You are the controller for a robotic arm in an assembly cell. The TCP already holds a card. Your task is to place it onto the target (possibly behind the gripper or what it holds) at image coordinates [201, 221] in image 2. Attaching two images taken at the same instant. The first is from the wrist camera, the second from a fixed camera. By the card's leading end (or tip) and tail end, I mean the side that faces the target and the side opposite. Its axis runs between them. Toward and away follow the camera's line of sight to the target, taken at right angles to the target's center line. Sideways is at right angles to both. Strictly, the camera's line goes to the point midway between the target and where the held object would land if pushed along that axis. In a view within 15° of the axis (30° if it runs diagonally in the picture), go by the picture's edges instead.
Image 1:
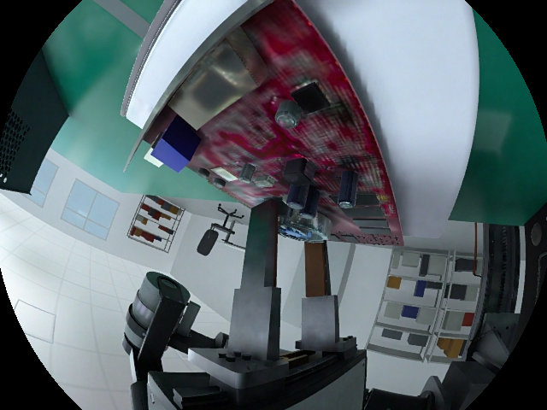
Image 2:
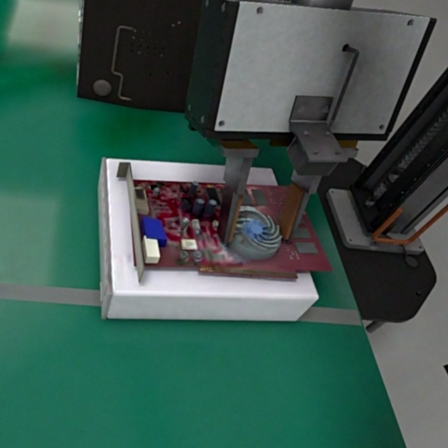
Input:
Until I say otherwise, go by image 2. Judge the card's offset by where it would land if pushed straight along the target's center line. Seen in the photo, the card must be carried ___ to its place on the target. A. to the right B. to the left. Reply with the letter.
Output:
B

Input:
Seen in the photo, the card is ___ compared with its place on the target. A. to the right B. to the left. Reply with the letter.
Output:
A

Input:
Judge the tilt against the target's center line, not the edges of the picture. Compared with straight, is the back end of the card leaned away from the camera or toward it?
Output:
Away from the camera

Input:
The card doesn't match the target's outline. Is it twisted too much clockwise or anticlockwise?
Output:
anticlockwise
